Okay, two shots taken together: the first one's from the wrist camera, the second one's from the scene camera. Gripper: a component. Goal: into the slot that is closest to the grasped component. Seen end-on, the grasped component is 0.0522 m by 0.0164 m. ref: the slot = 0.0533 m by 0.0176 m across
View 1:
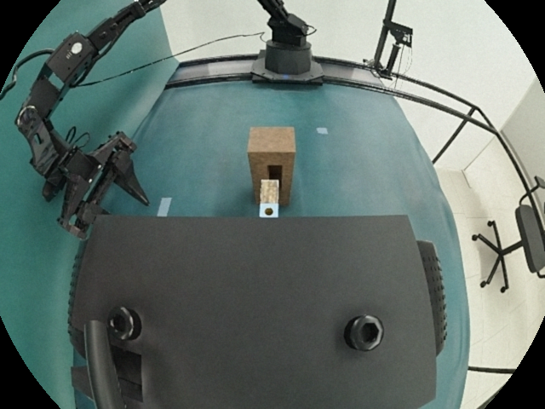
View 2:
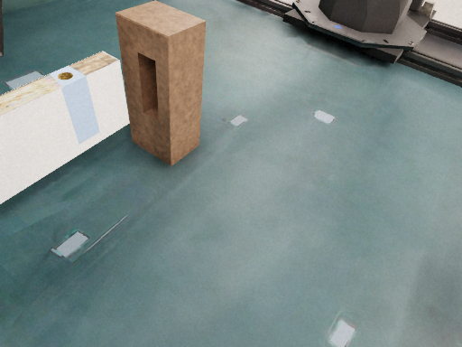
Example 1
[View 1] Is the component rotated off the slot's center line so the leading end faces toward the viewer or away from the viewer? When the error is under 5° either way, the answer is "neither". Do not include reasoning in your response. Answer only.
neither
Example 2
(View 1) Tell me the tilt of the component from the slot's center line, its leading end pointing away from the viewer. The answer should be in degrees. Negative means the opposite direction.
-2
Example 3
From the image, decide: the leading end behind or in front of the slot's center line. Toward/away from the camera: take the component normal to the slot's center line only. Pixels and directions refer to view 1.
in front
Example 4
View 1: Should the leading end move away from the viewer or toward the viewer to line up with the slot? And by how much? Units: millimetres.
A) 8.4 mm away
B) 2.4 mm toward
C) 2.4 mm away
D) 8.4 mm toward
A
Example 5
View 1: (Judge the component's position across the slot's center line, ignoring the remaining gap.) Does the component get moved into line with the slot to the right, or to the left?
right
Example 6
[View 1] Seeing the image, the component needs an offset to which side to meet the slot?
The right
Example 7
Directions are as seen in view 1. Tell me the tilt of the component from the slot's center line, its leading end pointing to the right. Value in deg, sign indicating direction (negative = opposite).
0
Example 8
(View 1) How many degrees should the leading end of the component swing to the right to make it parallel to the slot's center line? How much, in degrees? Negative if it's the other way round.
0
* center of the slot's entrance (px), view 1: (275, 179)
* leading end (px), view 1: (270, 193)
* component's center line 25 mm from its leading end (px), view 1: (269, 213)
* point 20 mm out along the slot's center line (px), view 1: (274, 193)
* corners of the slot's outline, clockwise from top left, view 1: (267, 165), (282, 165), (281, 190), (268, 190)
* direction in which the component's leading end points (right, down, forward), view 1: [0.02, -0.90, 0.44]
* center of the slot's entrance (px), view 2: (148, 89)
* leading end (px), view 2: (117, 89)
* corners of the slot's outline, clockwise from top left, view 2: (137, 52), (155, 60), (158, 122), (143, 113)
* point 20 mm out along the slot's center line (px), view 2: (129, 99)
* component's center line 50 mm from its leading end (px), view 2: (54, 122)
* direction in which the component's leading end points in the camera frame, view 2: [0.58, -0.56, 0.59]
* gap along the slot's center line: 25.2 mm
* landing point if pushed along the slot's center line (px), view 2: (143, 76)
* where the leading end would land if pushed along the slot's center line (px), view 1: (270, 174)
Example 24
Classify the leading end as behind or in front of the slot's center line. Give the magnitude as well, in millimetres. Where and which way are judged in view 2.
in front, 1.4 mm
